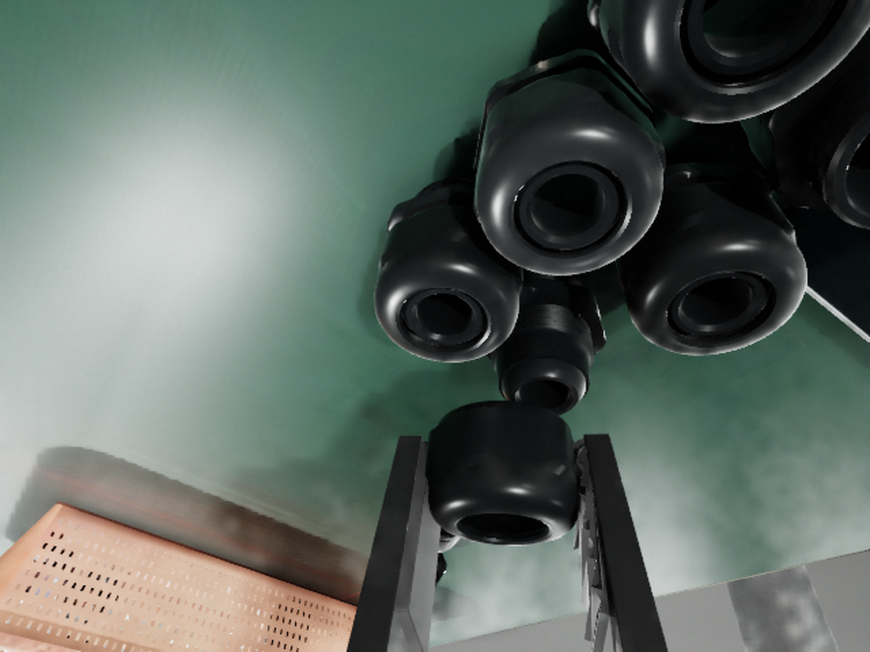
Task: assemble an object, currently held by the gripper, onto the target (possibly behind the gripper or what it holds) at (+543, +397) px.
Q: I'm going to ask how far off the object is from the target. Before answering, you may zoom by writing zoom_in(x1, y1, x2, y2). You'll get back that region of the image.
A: zoom_in(420, 290, 690, 560)
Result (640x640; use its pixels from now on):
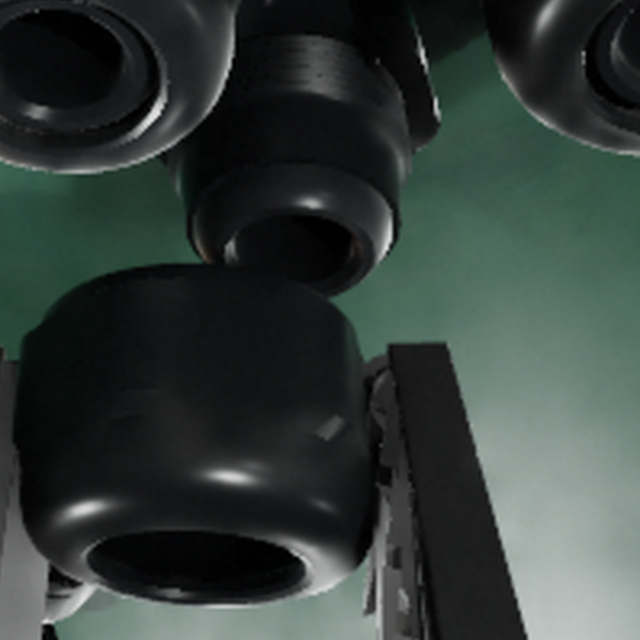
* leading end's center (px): [194, 342]

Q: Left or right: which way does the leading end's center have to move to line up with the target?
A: right

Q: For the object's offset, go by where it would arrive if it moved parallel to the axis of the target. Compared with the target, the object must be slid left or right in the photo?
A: Right

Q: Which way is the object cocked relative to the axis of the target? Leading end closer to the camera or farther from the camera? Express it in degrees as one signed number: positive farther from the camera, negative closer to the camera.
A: -6
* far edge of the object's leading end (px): [200, 409]
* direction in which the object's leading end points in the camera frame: [0.08, -0.77, 0.63]
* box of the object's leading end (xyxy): [36, 260, 357, 409]
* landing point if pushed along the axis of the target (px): [195, 255]
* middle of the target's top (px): [293, 256]

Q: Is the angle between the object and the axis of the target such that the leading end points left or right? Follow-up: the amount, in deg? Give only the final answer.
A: 0 deg
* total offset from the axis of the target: 12.2 mm
